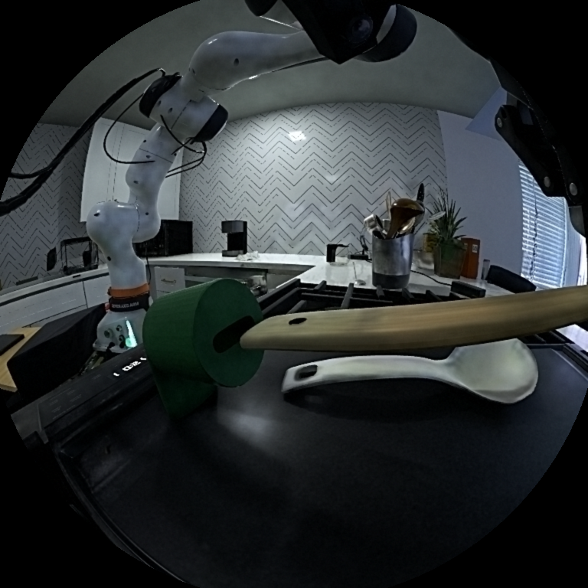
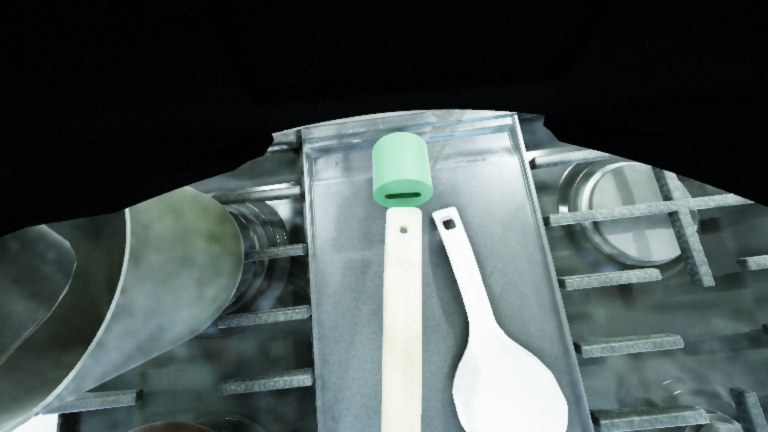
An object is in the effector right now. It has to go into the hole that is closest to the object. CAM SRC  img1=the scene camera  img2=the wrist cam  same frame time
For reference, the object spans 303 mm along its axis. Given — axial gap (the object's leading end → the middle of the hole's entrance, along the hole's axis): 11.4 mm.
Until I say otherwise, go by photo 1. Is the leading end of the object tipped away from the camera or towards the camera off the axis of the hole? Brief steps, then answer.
If it were straight, the object would be seen about 55° from end-on
It's seen about 51° from end-on
Its rear end leans 55 - 51 = 4° towards the camera, so its leading end points away from the camera
So: Away
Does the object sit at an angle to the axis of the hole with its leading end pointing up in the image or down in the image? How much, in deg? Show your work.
Leading end at (258, 330)
50 mm back along its center line: (396, 323)
If it were straight, that would be at (395, 317)
The difference has a component of 6.5 px down in the image
At about 3.33 px/mm, that's 6.5 / 3.33 = 2.0 mm
Its rear end leans asin(2.0 / 50) = 2° that way, so its leading end points up in the image
So: 2 deg up
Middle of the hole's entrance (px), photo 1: (236, 332)
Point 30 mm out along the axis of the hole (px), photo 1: (302, 327)
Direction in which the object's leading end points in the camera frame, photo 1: [-0.87, 0.11, 0.47]
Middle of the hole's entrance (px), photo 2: (402, 195)
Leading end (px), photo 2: (403, 208)
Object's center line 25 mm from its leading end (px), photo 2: (403, 240)
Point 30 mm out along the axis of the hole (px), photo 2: (405, 231)
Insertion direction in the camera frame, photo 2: [-0.04, -0.91, 0.42]
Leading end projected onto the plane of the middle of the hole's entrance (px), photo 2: (402, 195)
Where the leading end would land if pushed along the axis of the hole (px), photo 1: (235, 332)
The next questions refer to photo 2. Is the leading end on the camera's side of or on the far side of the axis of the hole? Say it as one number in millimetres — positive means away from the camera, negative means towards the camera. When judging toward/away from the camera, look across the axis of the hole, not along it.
-0.1
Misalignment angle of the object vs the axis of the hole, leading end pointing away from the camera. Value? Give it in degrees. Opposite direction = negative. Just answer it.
-1
